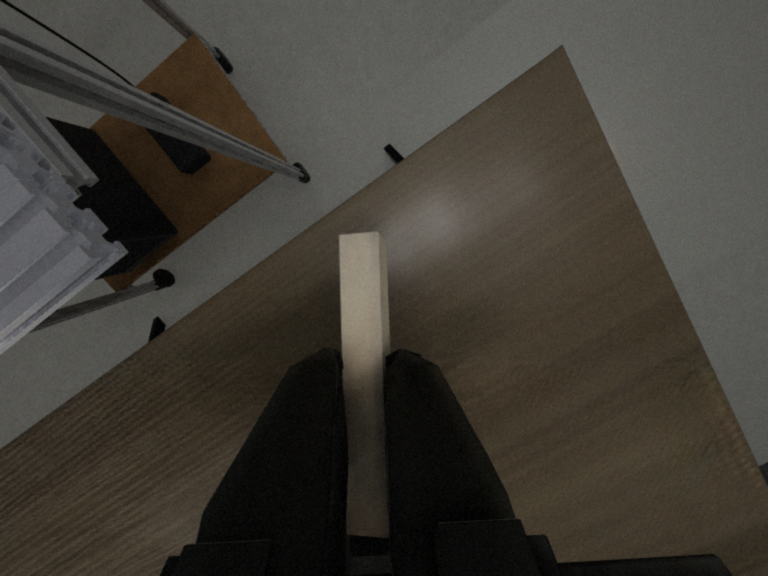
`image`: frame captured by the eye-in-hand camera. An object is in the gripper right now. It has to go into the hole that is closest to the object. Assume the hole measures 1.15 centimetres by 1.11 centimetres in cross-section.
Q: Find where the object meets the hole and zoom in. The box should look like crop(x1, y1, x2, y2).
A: crop(260, 296, 540, 576)
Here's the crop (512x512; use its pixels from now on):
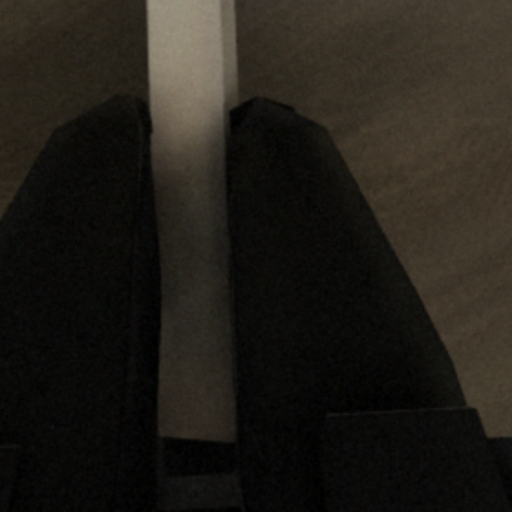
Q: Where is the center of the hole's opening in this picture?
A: (195, 430)
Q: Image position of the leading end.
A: (206, 412)
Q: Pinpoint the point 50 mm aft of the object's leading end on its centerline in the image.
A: (193, 28)
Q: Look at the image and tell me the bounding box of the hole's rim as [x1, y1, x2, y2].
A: [149, 388, 236, 478]
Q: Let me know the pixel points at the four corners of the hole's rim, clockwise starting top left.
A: (158, 393), (233, 388), (236, 473), (149, 478)
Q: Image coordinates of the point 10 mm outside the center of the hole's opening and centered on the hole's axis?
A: (190, 371)
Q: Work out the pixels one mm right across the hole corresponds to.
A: 7.3
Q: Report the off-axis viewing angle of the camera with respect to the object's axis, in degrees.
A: 58°
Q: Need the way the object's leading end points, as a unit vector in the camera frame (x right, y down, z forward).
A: [0.04, 1.00, -0.09]
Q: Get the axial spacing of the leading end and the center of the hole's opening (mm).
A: 6.2 mm
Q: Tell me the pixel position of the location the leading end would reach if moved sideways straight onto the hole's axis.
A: (192, 394)
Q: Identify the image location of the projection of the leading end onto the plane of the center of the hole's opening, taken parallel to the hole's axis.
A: (209, 448)
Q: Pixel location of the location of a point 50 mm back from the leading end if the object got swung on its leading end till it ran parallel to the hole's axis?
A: (177, 52)
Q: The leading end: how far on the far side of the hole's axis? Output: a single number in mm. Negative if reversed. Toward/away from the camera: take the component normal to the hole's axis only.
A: -2.7
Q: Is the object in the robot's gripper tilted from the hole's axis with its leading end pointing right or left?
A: Left
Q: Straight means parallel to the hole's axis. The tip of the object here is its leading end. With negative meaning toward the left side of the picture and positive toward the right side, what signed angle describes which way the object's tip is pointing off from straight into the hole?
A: -3°
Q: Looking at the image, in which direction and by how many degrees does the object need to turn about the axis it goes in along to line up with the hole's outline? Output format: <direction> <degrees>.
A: counterclockwise 10
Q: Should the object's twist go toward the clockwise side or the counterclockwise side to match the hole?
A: counterclockwise
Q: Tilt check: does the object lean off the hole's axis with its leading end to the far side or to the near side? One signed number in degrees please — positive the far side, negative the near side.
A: -19
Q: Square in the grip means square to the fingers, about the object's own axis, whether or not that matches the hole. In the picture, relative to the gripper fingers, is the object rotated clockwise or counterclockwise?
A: It's rotated clockwise.
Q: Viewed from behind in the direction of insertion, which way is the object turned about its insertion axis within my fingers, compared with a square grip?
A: Clockwise
